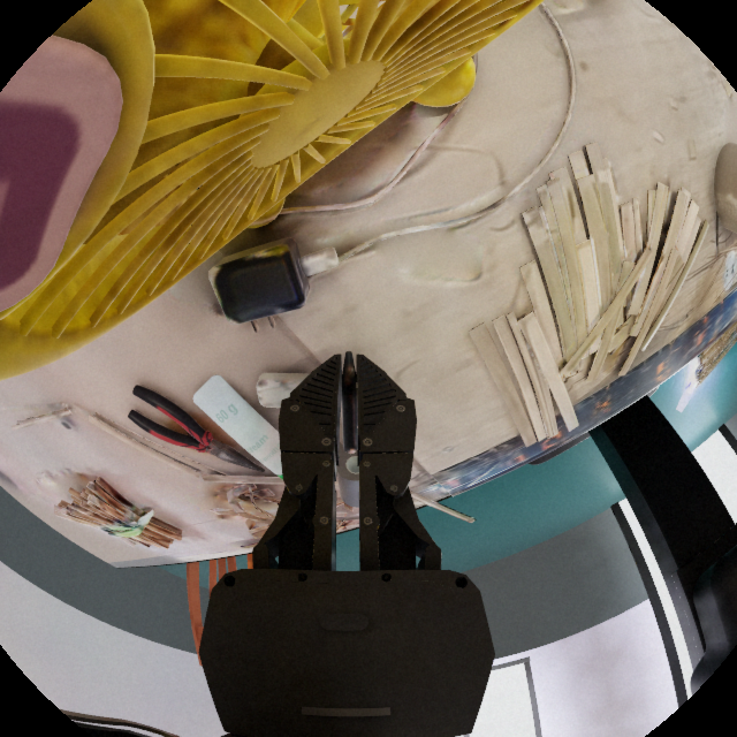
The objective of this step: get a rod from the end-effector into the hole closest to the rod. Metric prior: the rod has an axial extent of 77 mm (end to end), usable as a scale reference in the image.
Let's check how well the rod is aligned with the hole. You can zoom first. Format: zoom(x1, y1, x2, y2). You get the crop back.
zoom(280, 410, 400, 530)
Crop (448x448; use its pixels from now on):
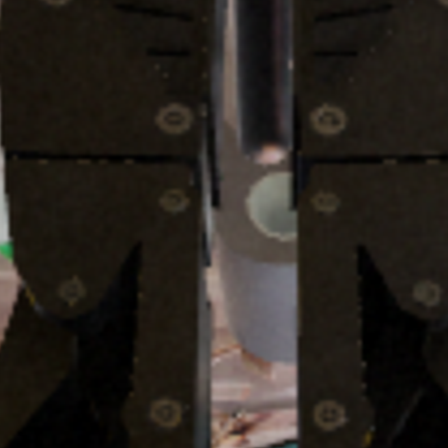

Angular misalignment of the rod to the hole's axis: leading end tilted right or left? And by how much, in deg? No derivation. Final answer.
2 degrees left

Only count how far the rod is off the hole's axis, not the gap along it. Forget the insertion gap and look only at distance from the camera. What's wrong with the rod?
Too close to the camera.

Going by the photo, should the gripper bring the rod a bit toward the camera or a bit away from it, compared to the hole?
A bit away from the camera, 8.4 mm.

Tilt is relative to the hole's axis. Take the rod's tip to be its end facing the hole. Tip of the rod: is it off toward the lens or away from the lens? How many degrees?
Toward the lens, 11°
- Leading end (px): [264, 149]
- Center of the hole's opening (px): [284, 205]
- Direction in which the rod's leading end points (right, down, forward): [-0.01, 0.91, 0.42]
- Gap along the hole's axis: 30.3 mm
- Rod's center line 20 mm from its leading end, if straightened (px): [259, 80]
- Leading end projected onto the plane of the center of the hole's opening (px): [270, 237]
